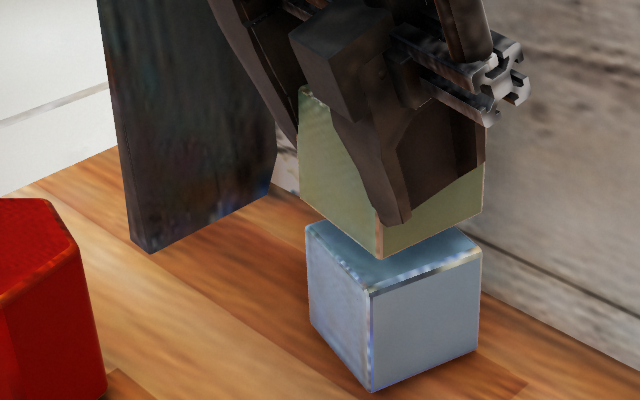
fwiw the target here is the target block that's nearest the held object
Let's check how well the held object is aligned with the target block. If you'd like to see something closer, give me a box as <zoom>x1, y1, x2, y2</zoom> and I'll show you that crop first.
<zoom>230, 0, 510, 280</zoom>
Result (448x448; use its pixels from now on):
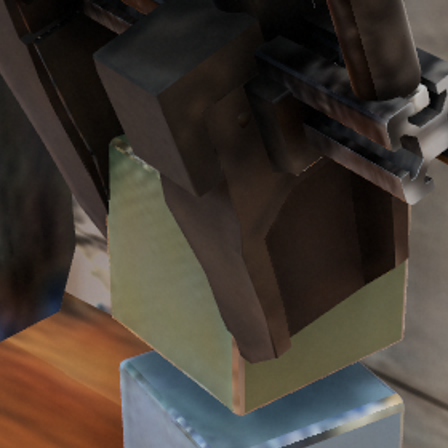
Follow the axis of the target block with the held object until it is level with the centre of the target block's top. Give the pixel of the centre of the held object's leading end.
x=256, y=360
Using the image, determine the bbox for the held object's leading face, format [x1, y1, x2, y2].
[109, 251, 408, 419]
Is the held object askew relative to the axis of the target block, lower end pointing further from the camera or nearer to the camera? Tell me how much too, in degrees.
further, 1 degree
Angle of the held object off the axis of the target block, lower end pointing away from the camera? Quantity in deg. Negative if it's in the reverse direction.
1
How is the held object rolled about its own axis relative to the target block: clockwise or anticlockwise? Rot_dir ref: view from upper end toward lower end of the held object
anticlockwise
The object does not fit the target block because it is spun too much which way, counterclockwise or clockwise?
counterclockwise
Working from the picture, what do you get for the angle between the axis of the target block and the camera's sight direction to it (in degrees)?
55 degrees
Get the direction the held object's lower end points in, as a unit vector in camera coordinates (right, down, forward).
[0.04, 0.83, 0.55]
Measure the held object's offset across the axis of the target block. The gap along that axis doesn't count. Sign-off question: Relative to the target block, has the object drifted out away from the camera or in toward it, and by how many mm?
Out away from the camera, 4.1 mm
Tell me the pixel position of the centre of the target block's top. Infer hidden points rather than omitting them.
x=258, y=377
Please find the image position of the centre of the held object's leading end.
x=256, y=329
